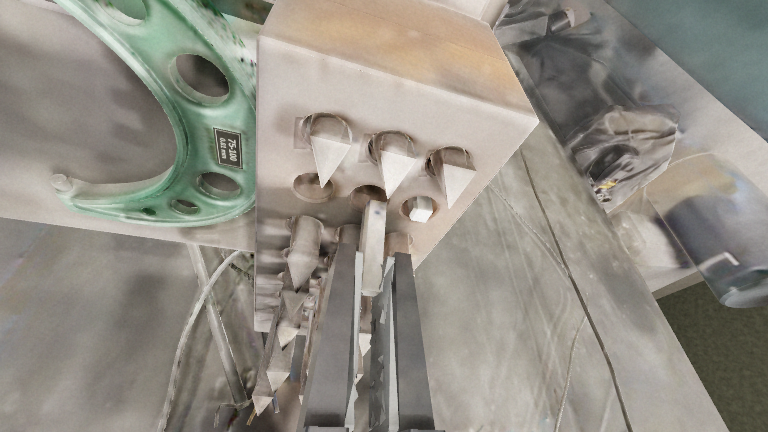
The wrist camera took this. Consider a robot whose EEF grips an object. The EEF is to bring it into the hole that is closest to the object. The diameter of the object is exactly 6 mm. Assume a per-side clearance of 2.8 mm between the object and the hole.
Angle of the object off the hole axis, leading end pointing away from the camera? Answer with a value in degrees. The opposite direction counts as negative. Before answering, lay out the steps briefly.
If it were straight, the object would be seen about 51° from end-on
It's seen about 61° from end-on
Its rear end leans 61 - 51 = 10° farther from the camera, so its leading end points closer to the camera
=> -10
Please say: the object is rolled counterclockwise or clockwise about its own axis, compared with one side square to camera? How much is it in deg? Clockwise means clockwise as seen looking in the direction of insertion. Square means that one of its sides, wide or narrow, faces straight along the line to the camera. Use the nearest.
13 deg clockwise
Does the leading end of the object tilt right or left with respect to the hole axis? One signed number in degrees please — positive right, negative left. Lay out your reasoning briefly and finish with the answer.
Leading end at (374, 205)
20 mm back along its center line: (368, 268)
If it were straight, that would be at (373, 263)
The difference has a component of 5.0 px left
At about 3.7 px/mm, that's 5.0 / 3.7 = 1.4 mm
Its rear end leans asin(1.4 / 20) = 4° that way, so its leading end points right
=> 4
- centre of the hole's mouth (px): (368, 199)
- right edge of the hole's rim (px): (388, 199)
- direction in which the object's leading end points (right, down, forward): [0.06, -0.89, 0.46]
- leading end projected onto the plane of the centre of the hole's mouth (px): (374, 199)
